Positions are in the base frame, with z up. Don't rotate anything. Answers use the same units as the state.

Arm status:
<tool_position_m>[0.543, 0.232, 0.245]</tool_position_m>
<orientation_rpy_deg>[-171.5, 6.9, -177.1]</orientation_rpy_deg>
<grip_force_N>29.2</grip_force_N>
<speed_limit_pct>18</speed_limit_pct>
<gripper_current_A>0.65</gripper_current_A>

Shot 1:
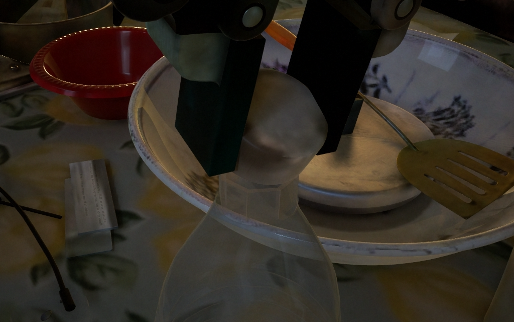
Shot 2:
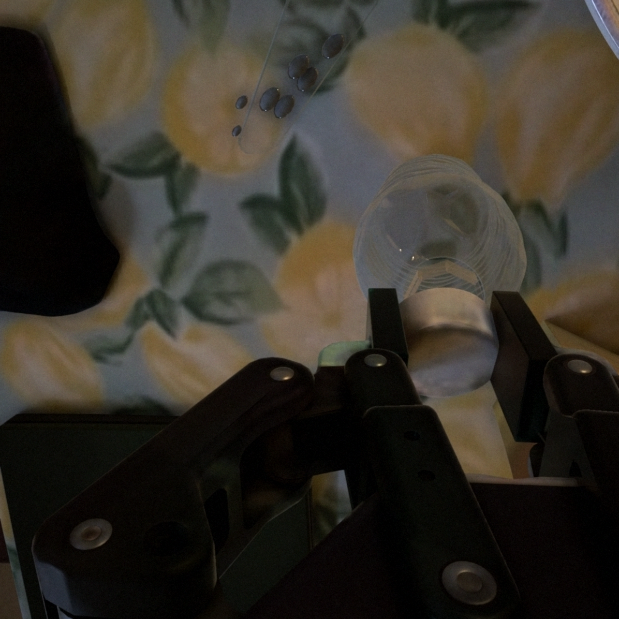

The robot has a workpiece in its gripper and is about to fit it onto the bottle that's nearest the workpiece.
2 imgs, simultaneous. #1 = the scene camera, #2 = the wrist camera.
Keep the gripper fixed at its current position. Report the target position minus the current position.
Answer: [0.000, 0.000, 0.000]
